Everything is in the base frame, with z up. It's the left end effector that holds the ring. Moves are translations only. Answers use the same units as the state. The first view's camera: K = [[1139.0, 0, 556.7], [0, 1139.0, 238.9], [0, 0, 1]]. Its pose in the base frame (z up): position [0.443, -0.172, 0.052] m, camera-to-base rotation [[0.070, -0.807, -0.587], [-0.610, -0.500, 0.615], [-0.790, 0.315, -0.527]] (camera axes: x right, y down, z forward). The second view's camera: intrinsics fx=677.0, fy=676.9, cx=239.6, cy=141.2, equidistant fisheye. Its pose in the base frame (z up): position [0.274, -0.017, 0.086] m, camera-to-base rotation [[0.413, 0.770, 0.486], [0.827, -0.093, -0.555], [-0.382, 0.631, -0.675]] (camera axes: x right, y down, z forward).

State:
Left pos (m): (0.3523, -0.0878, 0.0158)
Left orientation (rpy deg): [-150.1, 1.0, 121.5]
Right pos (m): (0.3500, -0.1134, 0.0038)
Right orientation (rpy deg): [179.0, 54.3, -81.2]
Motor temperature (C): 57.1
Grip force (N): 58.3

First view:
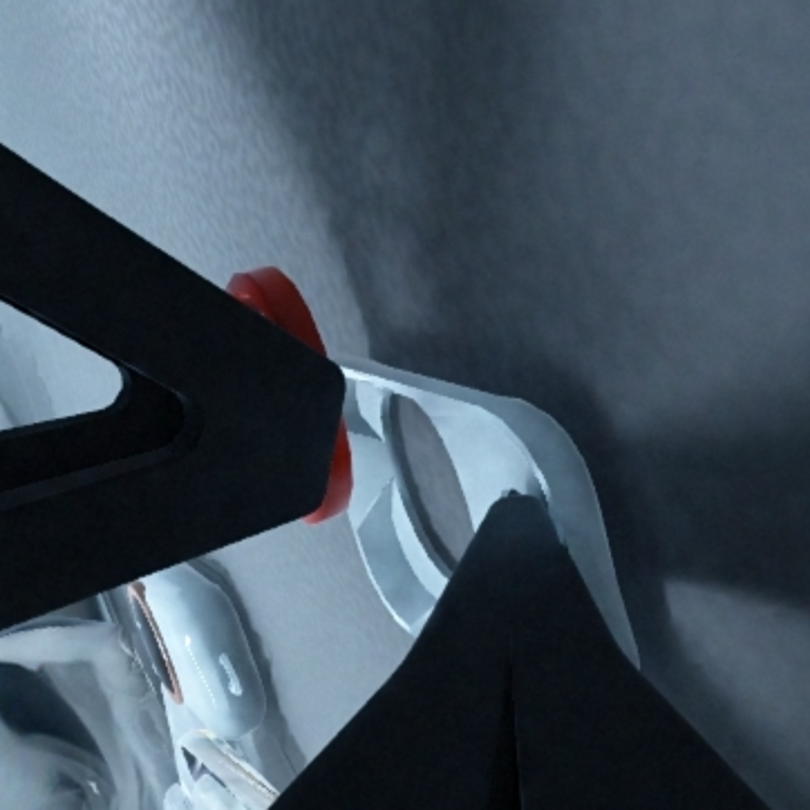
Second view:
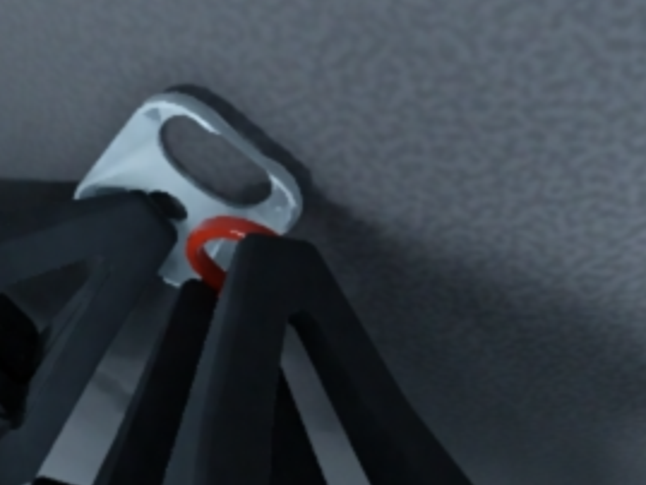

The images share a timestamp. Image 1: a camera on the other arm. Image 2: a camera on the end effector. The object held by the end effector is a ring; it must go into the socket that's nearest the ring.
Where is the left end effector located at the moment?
(0.3523, -0.0878, 0.0158)
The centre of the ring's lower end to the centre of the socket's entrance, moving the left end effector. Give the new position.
(0.3426, -0.1066, 0.0097)
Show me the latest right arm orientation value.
[179.0, 54.3, -81.2]
